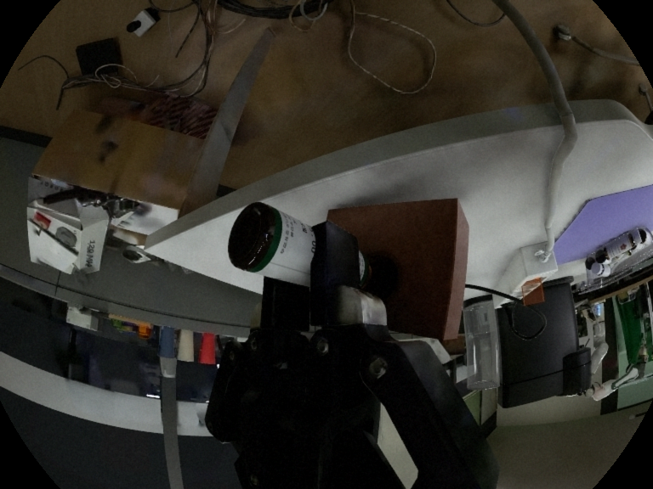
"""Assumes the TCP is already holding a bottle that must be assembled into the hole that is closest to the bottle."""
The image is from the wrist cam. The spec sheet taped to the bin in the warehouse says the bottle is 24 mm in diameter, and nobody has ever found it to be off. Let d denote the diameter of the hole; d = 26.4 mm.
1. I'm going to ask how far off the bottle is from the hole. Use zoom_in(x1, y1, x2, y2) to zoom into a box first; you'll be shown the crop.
zoom_in(260, 170, 480, 390)
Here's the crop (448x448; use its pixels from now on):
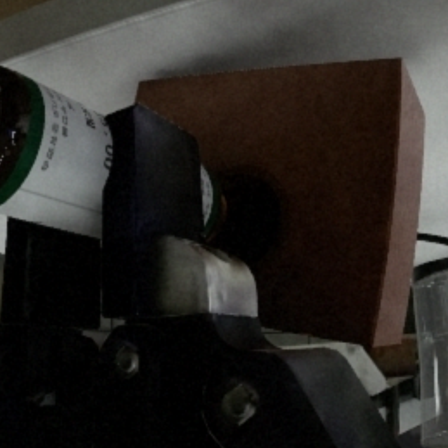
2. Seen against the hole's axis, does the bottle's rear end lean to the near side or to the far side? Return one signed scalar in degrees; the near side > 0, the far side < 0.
+1
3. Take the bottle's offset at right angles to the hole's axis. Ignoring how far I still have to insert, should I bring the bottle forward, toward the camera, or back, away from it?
I should bring it forward.
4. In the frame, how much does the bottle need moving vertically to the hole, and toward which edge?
2 mm, toward the top edge
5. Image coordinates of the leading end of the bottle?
(200, 213)
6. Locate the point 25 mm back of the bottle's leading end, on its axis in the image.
(140, 192)
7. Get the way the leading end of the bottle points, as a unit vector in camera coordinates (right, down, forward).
[0.63, 0.28, 0.72]
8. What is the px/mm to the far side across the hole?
3.1
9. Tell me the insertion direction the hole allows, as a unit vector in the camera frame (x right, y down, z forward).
[0.63, 0.31, 0.71]
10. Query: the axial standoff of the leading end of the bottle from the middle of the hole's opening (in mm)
10
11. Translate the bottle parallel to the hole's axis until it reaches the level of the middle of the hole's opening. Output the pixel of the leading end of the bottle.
(220, 222)
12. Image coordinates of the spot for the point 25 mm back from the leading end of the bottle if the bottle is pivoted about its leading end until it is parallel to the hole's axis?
(141, 189)
